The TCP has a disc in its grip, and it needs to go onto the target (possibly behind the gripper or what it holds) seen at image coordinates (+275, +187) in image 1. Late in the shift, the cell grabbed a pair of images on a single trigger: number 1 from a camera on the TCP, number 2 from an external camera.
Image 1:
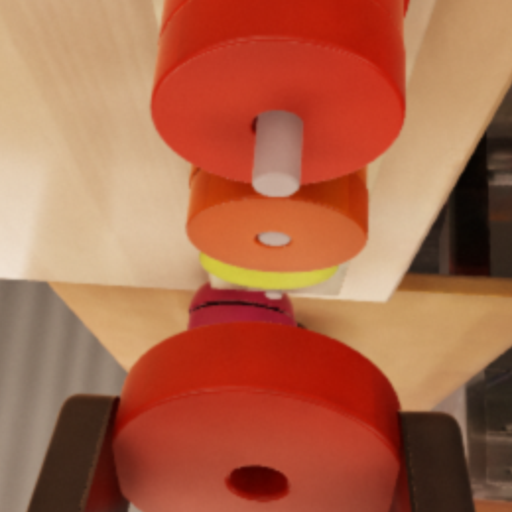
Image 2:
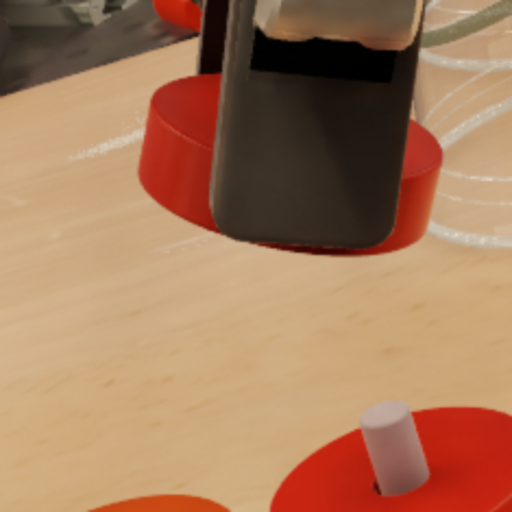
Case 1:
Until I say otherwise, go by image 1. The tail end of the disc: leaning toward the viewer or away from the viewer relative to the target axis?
toward
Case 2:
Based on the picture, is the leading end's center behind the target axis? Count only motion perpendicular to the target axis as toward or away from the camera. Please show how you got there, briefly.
Image 1: leading end at (257,415), target at (275,187)
Image 2: leading end at (282,199), target at (382,412)
Let g be the gap along the axis, d the offset away from image 1's camera, and s the offset to the right in image 1
s ≈ -0.2 mm
In image 1 it looks 30.1 mm out along the axis: 0.88 g + 0.48 d = 30.1
In image 2 it looks -4.0 mm across the axis (right is positive): -1.0 d - 0.04 s = -4.0
Solving: g = 32.0 mm, d = 4.0 mm
So: yes
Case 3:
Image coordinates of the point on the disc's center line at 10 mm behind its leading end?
(252,481)
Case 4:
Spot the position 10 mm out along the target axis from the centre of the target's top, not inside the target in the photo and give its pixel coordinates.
(271,252)
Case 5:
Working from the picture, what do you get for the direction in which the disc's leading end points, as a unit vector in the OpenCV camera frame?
[0.13, -0.70, 0.70]
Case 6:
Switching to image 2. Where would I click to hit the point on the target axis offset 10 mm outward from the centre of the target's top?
(361,345)
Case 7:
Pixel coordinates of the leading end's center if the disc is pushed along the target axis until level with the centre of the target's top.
(353,420)
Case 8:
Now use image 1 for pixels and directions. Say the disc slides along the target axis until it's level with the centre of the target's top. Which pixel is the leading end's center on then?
(273,200)
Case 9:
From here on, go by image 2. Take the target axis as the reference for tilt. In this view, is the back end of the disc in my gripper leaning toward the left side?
No
